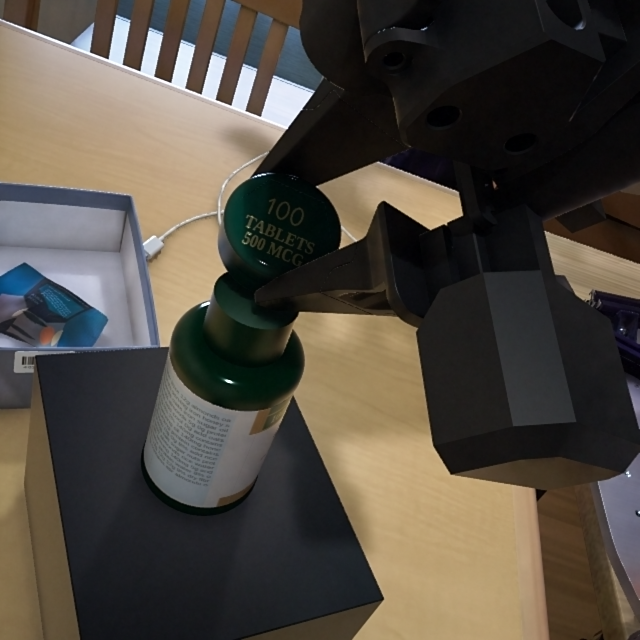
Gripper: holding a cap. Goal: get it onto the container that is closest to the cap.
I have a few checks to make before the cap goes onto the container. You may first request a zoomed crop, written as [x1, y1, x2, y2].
[180, 150, 390, 360]
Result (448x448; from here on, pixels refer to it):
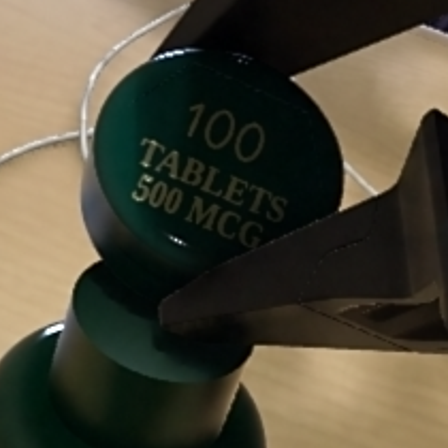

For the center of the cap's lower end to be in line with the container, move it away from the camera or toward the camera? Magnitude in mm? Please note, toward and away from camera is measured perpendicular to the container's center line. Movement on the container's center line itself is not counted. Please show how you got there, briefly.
Leading end at [199, 208], container at [165, 314]
Gap along the axis ≈ 13.9 mm
Pushed straight on, it lands at [177, 271]
Its miss has a component of 45.3 px away from the camera
Scale that way ≈ 3.76 px/mm
Offset = 45.3 / 3.76 = 12.0 mm
=> 12.0 mm toward

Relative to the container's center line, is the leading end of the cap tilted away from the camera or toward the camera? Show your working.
If it were straight, the cap would be seen about 55° from end-on
It's seen about 31° from end-on
Its upper end leans 55 - 31 = 24° toward the camera, so its leading end points away from the camera
=> Away
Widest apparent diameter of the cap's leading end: 242 px
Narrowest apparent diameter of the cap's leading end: 205 px
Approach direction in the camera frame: [-0.31, 0.71, 0.64]
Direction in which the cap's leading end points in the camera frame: [-0.27, 0.39, 0.88]
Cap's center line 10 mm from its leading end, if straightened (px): [216, 159]
